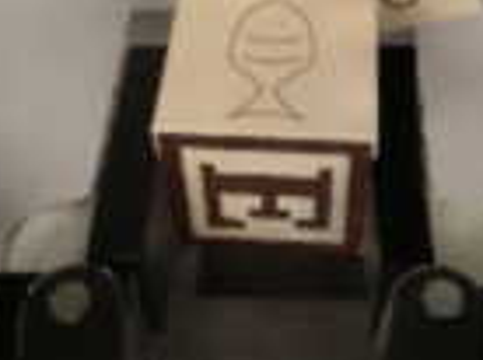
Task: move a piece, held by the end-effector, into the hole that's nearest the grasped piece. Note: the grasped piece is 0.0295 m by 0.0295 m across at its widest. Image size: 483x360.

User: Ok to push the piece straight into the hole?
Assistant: Yes. It's lined up and straight, so push it straight in.
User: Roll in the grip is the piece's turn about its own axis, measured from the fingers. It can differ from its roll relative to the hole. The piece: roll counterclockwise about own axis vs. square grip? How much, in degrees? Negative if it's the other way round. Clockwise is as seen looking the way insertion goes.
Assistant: -2
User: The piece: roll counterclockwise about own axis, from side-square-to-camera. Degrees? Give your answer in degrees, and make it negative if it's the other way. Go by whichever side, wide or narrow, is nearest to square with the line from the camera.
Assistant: -5
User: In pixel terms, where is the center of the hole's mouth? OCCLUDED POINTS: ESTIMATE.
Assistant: (279, 214)
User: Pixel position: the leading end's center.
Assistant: (275, 173)
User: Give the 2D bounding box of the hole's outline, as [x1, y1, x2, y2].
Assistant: [179, 141, 374, 299]
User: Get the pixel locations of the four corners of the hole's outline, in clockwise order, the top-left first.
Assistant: (198, 141), (367, 143), (374, 299), (179, 296)
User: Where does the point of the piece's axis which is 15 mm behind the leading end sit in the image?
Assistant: (273, 116)
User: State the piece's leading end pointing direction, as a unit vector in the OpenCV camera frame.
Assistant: [0.01, 0.70, 0.71]
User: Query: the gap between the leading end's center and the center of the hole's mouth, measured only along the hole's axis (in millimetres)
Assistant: 11.4
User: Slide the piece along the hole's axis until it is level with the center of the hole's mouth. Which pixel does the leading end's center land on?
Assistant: (277, 212)
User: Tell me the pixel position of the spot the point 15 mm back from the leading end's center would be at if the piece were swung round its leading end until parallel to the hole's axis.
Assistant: (272, 114)
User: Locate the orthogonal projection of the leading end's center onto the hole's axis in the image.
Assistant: (278, 175)
